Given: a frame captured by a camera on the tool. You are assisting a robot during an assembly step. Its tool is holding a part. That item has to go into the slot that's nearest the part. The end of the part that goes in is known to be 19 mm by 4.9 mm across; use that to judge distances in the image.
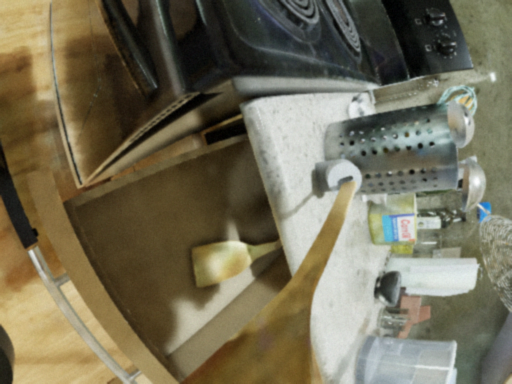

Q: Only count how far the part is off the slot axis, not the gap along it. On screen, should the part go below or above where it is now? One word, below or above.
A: above

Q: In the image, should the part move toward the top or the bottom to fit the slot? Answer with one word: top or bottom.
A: top

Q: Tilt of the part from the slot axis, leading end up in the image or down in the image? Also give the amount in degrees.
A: up, 6°

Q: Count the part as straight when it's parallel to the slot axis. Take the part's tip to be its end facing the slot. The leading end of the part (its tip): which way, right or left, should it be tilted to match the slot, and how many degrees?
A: Left, 16°

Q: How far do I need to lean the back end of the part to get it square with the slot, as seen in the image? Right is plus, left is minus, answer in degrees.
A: 16°
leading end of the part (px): (350, 183)
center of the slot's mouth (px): (344, 180)
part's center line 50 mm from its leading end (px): (343, 199)

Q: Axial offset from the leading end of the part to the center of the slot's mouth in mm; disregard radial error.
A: Unclear at this size: about 0 to 17 mm. A closer look would settle it.
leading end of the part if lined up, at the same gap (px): (345, 181)
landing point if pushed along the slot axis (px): (349, 182)
